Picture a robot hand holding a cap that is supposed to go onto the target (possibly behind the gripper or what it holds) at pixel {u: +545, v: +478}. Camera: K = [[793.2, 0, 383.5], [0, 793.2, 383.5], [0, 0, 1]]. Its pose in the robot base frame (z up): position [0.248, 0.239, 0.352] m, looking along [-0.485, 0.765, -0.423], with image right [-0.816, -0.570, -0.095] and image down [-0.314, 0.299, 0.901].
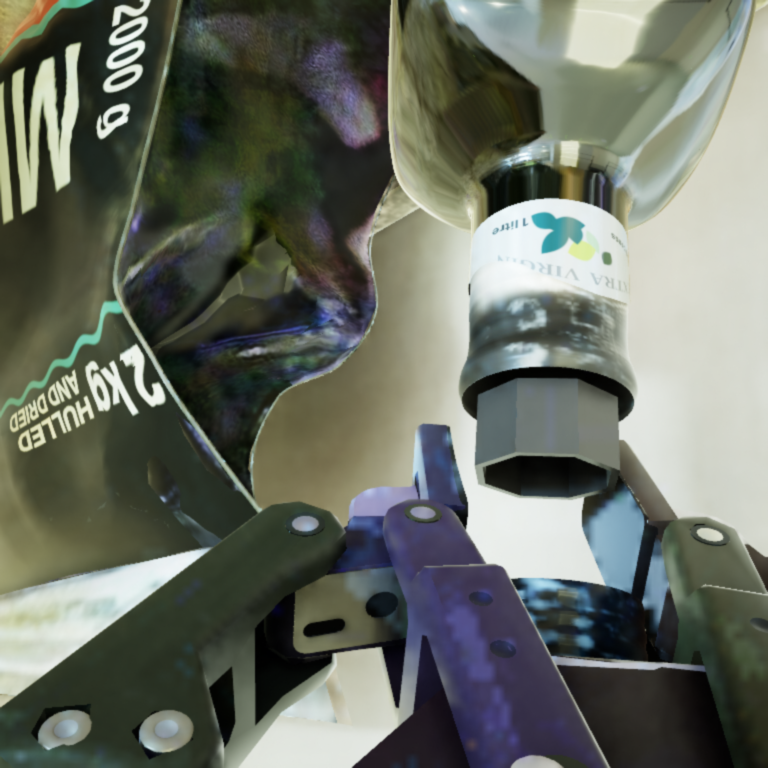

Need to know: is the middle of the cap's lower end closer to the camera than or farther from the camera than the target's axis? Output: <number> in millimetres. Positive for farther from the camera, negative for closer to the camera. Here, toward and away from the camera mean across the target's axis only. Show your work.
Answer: Leading end at (545, 604), target at (545, 478)
Gap along the axis ≈ 22.3 mm
Pushed straight on, it lands at (546, 479)
Its miss has a component of 1.5 px farther from the camera
Scale that way ≈ 1.8 px/mm
Offset = 1.5 / 1.8 = 0.8 mm
Answer: 0.8
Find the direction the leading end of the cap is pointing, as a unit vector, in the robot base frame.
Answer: [-0.03, 0.06, -1.00]
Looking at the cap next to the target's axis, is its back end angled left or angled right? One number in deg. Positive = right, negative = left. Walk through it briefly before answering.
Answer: Leading end at (545, 604)
10 mm back along its center line: (545, 665)
If it were straight, that would be at (544, 665)
The difference has a component of 1.3 px right
At about 6.19 px/mm, that's 1.3 / 6.19 = 0.2 mm
Its back end leans asin(0.2 / 10) = 1° that way, so its leading end points left
Answer: 1
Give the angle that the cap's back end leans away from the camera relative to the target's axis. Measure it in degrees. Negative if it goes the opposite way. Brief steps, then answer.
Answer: If it were straight, the cap would be seen about 79° from end-on
It's seen about 76° from end-on
Its back end leans 79 - 76 = 3° closer to the camera, so its leading end points farther from the camera
Answer: -3
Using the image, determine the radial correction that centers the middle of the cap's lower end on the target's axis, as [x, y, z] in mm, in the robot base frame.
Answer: [0.7, -0.5, 0.0]
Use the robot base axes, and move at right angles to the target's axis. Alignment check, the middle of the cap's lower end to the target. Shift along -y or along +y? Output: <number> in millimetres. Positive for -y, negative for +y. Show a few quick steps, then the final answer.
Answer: Move right ≈ -0.1 mm, along [-0.71, -0.71, 0.00]
Move farther from the camera ≈ -0.9 mm, along [-0.71, 0.71, 0.00]
y: -0.1 × -0.71 + -0.9 × 0.71 = -0.6 mm
Answer: 0.6
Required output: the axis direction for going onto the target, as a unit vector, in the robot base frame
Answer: [0.00, 0.00, -1.00]
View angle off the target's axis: 71°
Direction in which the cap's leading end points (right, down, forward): [0.09, -0.87, 0.48]
